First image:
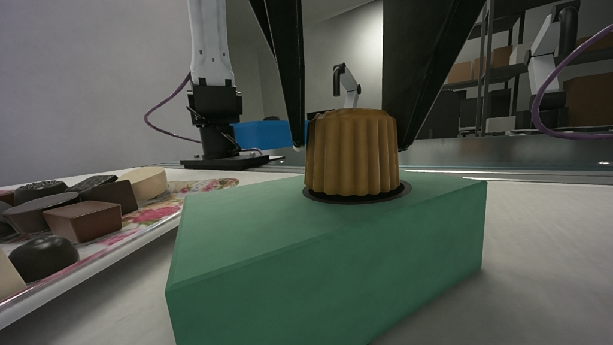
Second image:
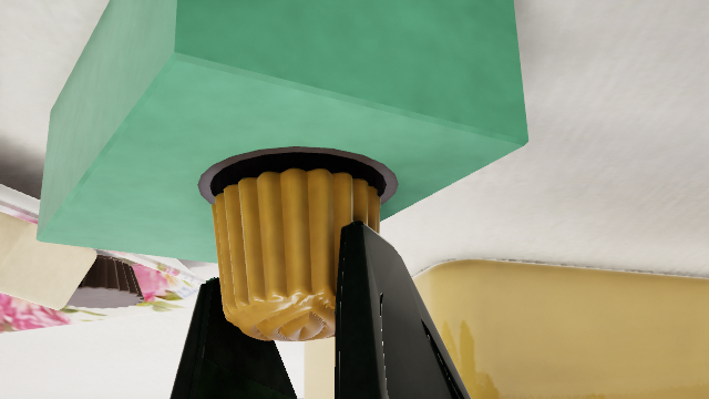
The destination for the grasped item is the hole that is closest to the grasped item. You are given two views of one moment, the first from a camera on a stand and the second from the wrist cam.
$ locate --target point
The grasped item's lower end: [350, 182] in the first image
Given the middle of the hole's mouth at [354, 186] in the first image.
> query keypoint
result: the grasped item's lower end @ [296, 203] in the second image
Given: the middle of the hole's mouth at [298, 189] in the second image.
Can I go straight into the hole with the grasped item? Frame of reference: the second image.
No. Tilt the grasped item's tail end 2° left, pivoting on its leading end. Move the grasped item 2.2 mm to the near side. Then slide it straight in.
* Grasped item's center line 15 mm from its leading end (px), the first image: [350, 134]
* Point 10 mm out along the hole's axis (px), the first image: [353, 155]
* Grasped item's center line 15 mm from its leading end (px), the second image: [300, 289]
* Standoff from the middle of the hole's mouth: 1.7 mm
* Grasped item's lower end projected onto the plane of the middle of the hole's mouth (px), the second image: [296, 193]
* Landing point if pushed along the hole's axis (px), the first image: [350, 188]
